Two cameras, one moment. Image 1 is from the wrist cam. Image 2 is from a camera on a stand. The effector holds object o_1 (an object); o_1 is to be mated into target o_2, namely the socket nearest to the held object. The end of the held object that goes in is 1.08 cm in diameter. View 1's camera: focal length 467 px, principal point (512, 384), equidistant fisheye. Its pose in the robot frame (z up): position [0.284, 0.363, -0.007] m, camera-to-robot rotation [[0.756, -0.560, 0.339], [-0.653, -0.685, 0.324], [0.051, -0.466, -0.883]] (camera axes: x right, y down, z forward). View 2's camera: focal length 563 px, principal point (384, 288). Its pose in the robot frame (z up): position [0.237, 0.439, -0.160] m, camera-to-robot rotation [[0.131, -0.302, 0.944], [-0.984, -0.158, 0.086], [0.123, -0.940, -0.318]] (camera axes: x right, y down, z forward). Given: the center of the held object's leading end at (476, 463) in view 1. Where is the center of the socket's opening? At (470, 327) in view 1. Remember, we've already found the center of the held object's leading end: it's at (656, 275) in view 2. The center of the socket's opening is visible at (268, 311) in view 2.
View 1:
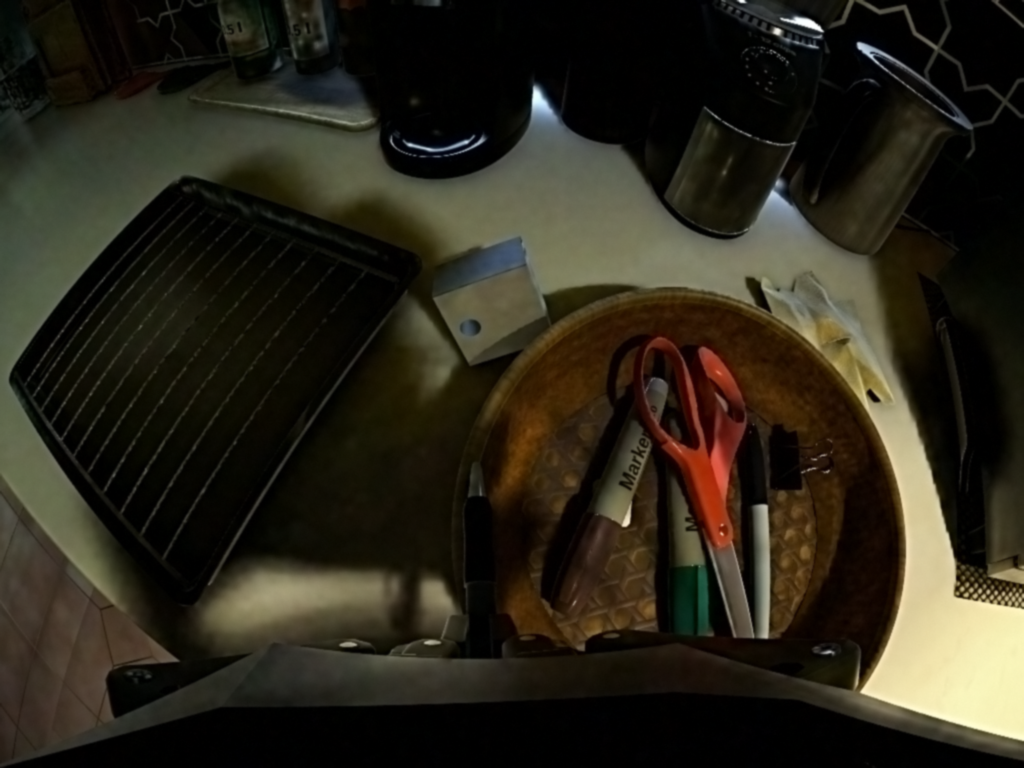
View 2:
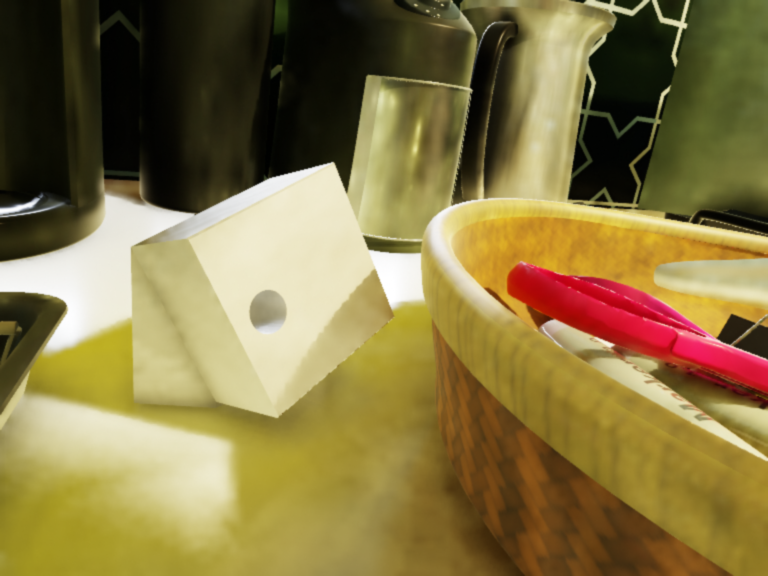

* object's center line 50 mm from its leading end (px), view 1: (480, 590)
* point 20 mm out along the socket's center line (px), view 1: (471, 351)
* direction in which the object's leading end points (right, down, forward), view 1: [-0.06, -0.76, 0.64]
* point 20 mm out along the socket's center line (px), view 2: (317, 313)
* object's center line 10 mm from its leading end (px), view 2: (740, 281)
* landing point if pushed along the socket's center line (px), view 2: (266, 283)
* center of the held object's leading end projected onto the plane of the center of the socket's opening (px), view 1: (470, 317)
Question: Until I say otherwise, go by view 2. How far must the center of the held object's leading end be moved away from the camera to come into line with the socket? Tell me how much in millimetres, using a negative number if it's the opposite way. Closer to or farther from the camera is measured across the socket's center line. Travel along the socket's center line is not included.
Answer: 0.8
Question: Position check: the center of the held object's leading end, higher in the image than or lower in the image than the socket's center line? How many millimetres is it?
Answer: higher, 7.2 mm
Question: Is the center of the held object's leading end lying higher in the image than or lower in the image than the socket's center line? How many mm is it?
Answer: higher, 7.2 mm
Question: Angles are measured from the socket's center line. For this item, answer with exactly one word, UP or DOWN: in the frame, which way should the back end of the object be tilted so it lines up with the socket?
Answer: UP
